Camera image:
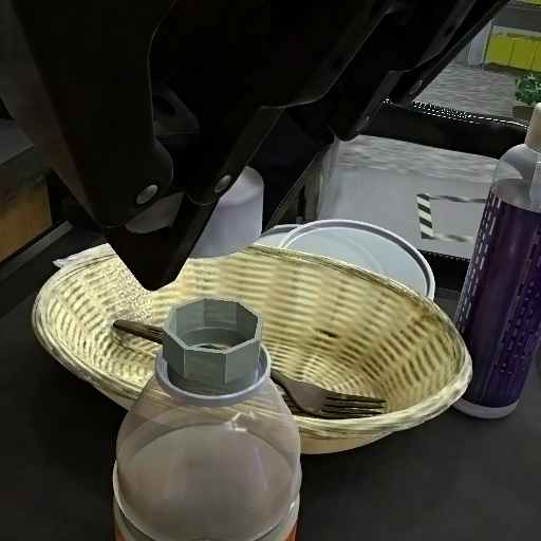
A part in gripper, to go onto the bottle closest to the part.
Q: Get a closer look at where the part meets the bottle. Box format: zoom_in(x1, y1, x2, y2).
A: zoom_in(60, 160, 340, 440)
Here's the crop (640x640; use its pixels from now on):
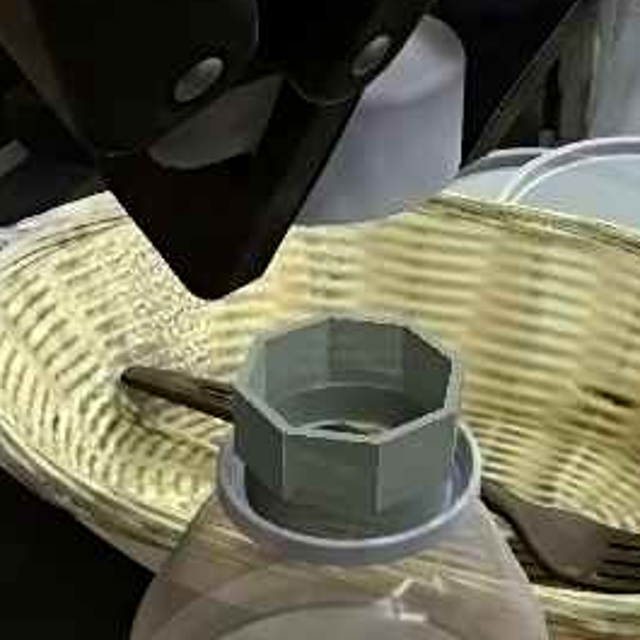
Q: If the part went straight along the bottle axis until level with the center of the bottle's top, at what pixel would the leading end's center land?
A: (309, 359)
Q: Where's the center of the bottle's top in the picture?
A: (351, 372)
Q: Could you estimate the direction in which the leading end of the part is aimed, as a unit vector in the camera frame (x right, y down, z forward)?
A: [-0.06, 0.86, 0.51]
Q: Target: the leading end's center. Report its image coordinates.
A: (310, 153)
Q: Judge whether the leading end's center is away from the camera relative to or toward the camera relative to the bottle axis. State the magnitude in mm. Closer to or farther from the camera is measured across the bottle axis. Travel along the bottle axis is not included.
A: away, 3 mm
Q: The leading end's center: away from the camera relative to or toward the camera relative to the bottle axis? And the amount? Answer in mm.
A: away, 3 mm
